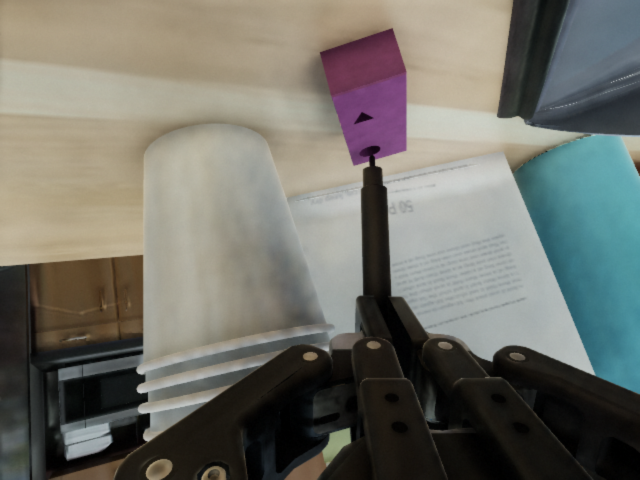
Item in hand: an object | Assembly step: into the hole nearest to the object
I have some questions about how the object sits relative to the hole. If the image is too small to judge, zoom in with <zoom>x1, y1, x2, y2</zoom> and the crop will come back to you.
<zoom>330, 120, 430, 220</zoom>
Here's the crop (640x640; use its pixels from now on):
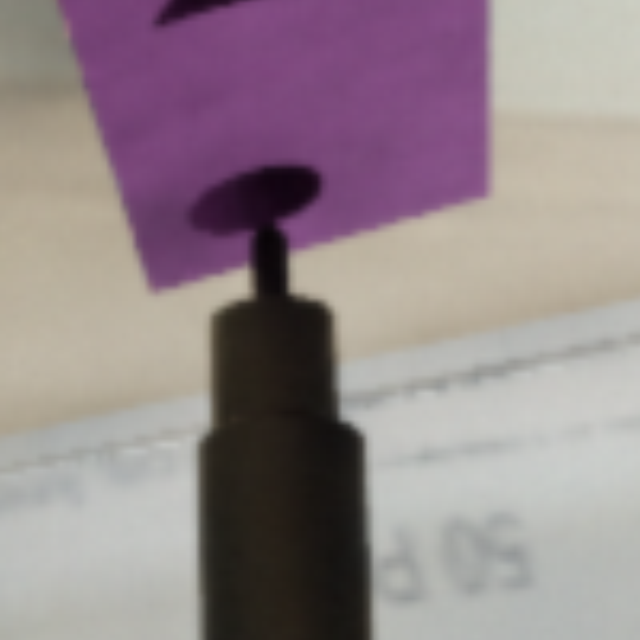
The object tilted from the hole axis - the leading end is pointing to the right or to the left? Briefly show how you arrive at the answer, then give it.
Leading end at [268, 225]
20 mm back along its center line: [278, 505]
If it were straight, that would be at [343, 497]
The difference has a component of 65.5 px to the left
At about 15.44 px/mm, that's 65.5 / 15.44 = 4.2 mm
Its rear end leans asin(4.2 / 20) = 12° that way, so its leading end points to the right
Answer: right
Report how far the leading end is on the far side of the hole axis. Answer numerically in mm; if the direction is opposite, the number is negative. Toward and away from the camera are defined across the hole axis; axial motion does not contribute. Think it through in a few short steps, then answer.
Leading end at [268, 225], hole at [255, 200]
Gap along the axis ≈ 2.9 mm
Pushed straight in, it lands at [257, 187]
Its miss has a component of 12.2 px nearer to the camera
Scale that way ≈ 6.22 px/mm
Offset = 12.2 / 6.22 = 2.0 mm
Answer: -2.0
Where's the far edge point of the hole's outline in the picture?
[263, 228]
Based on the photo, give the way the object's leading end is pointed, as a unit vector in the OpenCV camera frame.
[0.00, -0.97, 0.25]
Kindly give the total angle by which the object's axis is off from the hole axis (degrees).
12
